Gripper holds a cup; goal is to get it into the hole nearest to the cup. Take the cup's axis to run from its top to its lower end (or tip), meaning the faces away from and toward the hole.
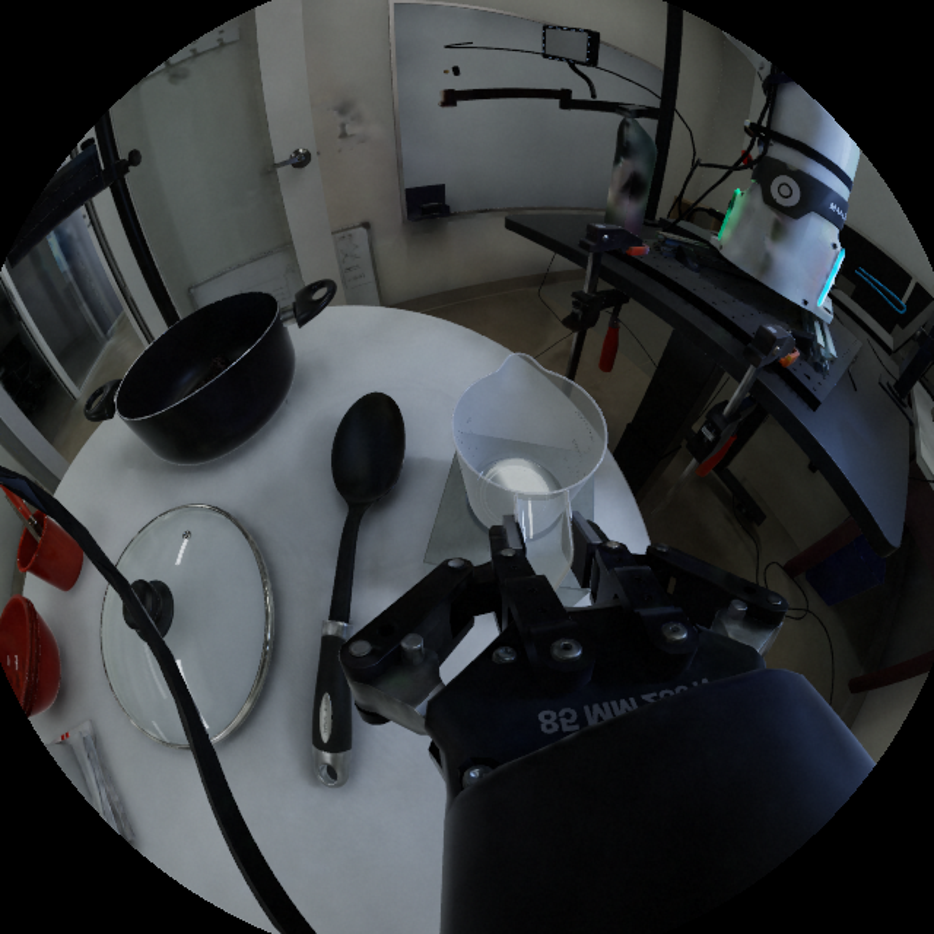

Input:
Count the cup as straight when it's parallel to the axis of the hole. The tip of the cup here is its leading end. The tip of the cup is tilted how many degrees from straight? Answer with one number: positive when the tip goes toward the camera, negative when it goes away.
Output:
-5°
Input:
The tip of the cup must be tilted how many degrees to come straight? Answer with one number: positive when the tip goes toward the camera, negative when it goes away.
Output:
+5°
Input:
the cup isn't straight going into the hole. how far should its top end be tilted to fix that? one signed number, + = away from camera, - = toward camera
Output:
+5°
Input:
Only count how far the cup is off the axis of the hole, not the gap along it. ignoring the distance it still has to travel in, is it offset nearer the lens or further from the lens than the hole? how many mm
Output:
nearer the lens, 3.7 mm
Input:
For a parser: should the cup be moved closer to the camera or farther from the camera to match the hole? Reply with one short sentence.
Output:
It should be moved farther from the camera.
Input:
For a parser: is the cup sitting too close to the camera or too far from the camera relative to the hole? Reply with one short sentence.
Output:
It is too close to the camera.
